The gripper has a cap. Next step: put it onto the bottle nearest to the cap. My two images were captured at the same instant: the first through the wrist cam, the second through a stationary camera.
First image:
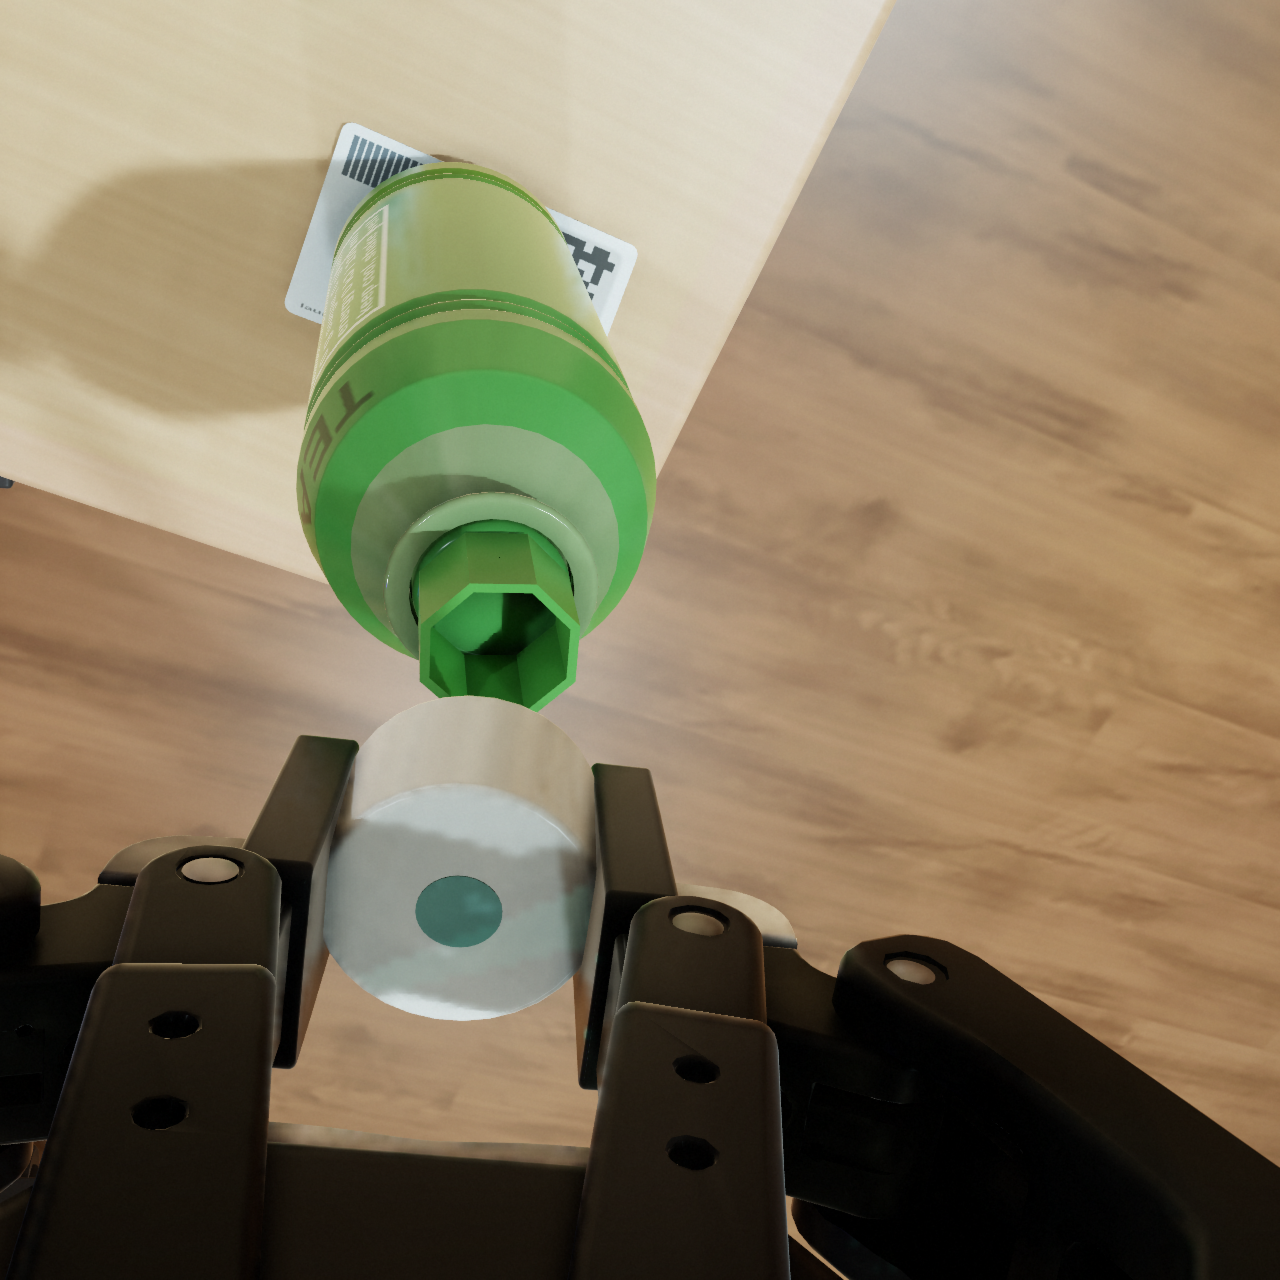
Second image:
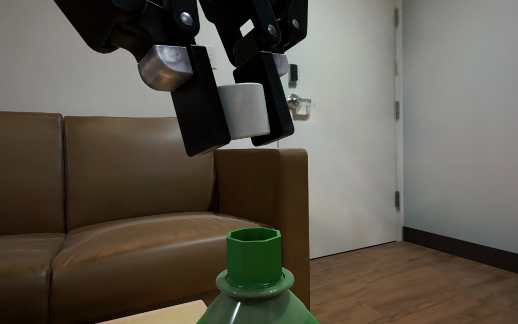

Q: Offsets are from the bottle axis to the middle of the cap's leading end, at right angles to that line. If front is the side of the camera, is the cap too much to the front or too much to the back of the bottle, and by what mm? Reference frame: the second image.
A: Too much to the front, 1.6 mm.
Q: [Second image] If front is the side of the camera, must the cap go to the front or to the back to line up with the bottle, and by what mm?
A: To the back, 1.6 mm.
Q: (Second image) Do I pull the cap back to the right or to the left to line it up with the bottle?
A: right
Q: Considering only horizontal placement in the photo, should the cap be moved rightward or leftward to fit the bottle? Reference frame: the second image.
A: It should be moved rightward.
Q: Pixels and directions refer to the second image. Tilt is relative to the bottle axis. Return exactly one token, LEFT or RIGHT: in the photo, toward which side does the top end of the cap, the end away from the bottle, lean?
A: LEFT
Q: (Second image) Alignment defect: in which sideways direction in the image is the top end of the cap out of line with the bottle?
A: Left
